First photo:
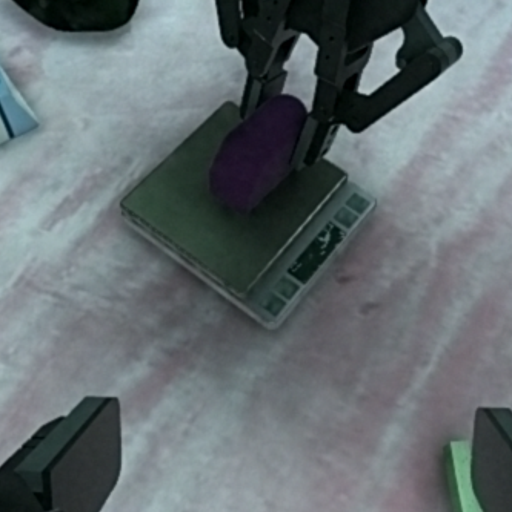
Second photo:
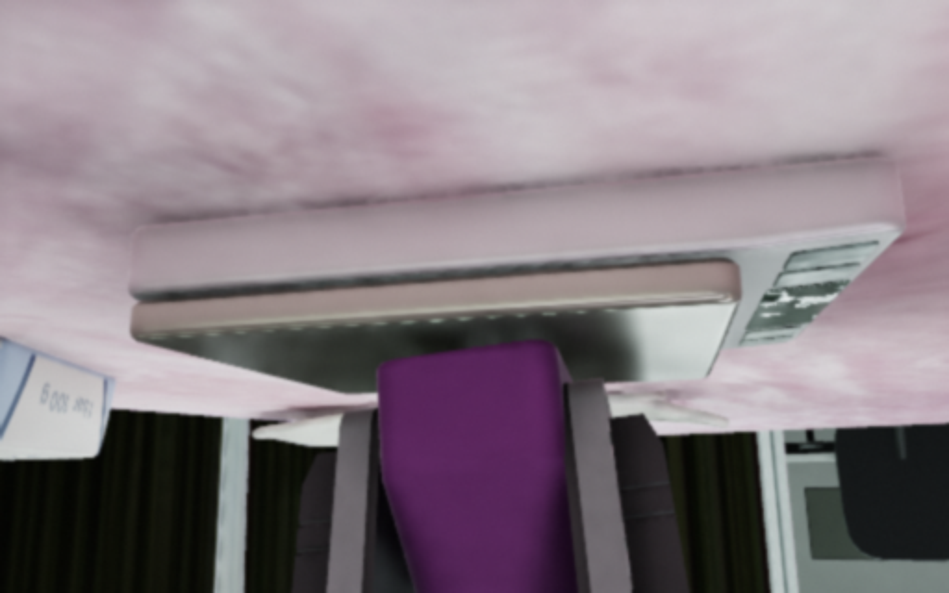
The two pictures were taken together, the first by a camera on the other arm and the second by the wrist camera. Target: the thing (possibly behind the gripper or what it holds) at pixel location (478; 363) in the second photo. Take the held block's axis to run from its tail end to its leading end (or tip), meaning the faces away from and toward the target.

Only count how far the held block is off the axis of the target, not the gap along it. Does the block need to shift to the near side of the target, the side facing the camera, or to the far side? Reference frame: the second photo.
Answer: far
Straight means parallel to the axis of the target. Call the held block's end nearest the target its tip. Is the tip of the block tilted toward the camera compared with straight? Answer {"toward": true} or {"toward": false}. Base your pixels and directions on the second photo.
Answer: {"toward": false}
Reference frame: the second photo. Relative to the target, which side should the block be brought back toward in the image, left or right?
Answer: Left
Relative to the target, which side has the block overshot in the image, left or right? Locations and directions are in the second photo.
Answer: Right
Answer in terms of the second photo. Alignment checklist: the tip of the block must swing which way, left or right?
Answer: right
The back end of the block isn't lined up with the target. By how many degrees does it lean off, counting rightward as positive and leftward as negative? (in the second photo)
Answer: +4°
